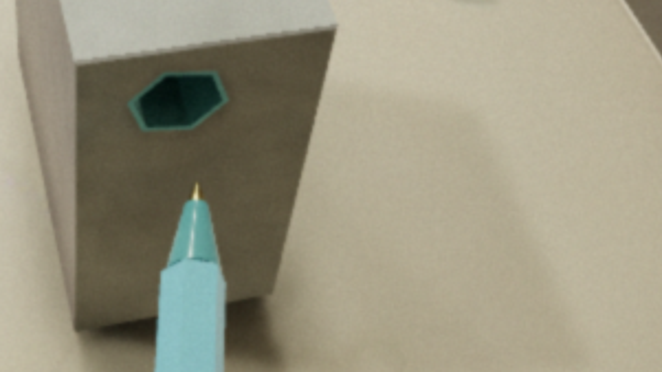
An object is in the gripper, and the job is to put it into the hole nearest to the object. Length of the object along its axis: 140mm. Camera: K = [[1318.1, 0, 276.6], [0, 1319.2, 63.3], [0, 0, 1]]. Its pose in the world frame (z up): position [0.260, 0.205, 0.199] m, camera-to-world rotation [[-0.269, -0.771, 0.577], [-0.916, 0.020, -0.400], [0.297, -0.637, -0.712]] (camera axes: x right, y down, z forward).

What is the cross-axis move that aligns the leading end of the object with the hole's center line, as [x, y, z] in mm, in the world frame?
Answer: [0.0, -2.6, -4.3]

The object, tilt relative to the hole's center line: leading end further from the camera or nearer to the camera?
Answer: further

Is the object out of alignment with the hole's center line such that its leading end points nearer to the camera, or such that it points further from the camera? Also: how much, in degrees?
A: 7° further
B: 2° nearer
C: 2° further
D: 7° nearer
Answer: A

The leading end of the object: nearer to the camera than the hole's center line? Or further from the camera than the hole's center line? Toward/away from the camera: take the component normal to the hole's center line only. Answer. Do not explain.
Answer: nearer

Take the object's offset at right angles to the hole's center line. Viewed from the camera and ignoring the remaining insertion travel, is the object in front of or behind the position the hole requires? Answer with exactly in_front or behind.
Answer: in_front

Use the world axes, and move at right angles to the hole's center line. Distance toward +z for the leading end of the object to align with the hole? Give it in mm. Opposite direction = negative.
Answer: -4.3

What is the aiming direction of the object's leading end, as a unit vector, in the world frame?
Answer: [0.96, -0.28, -0.01]

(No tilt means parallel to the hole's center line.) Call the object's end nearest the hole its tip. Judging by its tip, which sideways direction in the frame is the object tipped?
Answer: Right

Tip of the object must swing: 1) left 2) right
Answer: 1
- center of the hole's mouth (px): [178, 101]
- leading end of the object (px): [197, 183]
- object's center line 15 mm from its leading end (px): [193, 284]
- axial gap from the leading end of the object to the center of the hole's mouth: 16.5 mm
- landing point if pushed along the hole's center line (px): [168, 82]
